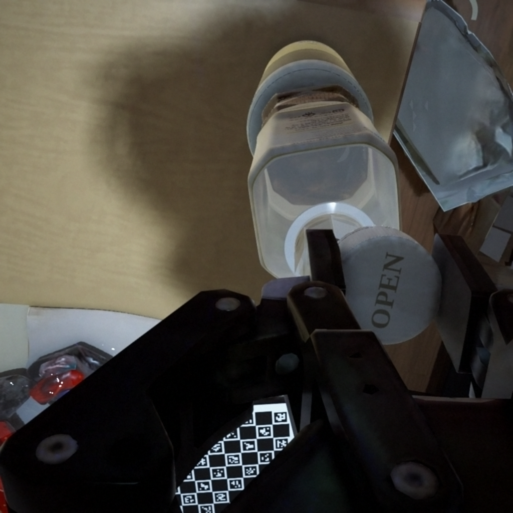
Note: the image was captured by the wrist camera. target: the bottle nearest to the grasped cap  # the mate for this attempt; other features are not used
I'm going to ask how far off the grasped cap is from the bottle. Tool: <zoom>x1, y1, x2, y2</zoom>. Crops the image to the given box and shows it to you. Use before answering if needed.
<zoom>233, 110, 513, 390</zoom>
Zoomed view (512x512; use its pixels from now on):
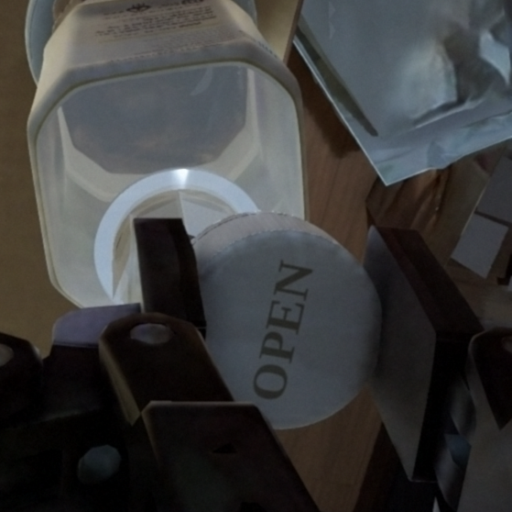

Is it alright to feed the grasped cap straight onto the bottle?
No. Tilt the grasped cap's tail end 5 degrees left and 15 degrees away from the camera, pivoting on its leading end. Move the grasped cap 11 mm left. Then push it straight on.

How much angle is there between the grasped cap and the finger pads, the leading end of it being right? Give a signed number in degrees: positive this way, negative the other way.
0

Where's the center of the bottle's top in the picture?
(188, 295)

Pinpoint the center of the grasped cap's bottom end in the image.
(259, 306)

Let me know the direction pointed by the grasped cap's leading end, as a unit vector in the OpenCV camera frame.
[0.04, -0.13, 0.99]

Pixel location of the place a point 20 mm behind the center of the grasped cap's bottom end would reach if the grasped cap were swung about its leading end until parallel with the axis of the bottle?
(277, 364)

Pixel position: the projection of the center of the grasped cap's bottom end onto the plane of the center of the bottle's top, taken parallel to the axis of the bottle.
(251, 278)
